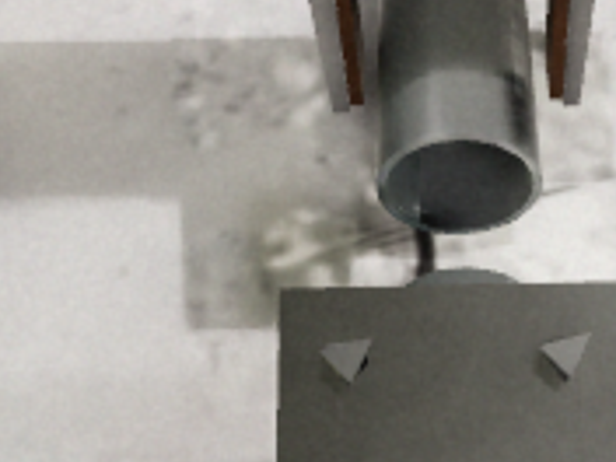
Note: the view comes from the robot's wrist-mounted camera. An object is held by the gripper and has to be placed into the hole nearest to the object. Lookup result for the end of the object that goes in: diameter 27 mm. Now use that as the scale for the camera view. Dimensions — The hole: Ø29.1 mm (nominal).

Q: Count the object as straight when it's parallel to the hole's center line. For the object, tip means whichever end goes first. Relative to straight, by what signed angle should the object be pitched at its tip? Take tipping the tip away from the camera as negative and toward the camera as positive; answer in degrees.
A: +5°
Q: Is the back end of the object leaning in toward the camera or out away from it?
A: toward
